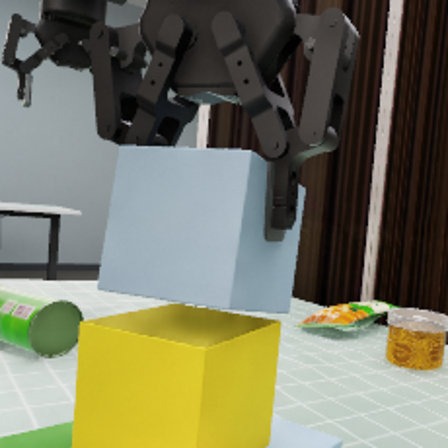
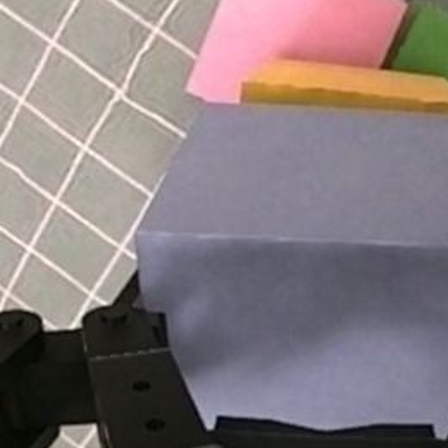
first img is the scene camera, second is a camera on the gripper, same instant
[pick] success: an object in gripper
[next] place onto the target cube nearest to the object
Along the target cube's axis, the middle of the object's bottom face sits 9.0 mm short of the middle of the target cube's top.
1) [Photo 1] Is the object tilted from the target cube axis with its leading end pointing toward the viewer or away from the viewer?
toward
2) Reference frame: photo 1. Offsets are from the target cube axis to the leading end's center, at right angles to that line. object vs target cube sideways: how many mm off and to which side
5 mm, right
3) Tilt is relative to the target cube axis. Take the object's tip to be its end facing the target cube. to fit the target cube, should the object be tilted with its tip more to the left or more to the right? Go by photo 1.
right
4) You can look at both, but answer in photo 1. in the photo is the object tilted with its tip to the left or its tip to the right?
left
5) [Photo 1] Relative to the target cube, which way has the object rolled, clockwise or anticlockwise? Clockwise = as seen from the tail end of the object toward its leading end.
anticlockwise
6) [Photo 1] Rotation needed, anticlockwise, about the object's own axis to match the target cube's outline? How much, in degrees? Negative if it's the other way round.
-3
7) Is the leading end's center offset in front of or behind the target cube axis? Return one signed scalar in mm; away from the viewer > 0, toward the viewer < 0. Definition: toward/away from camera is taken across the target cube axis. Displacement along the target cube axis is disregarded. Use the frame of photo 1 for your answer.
-2
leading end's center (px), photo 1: (200, 304)
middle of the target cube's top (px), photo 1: (188, 320)
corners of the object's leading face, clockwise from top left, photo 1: (93, 292), (179, 299), (290, 314), (229, 310)
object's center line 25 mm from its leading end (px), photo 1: (207, 254)
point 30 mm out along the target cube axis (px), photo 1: (193, 261)
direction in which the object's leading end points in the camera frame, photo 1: [-0.12, 0.99, -0.10]
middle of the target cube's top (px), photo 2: (346, 207)
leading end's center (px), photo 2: (327, 219)
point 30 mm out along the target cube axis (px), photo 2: (345, 244)
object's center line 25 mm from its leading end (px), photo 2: (326, 266)
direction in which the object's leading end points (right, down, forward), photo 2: [0.03, -0.41, 0.91]
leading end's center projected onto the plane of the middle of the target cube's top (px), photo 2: (328, 209)
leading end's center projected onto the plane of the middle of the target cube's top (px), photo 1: (199, 321)
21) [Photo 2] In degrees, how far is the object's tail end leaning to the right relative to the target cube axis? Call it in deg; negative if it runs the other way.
2
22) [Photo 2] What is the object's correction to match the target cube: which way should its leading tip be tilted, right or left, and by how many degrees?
Right, 2 degrees
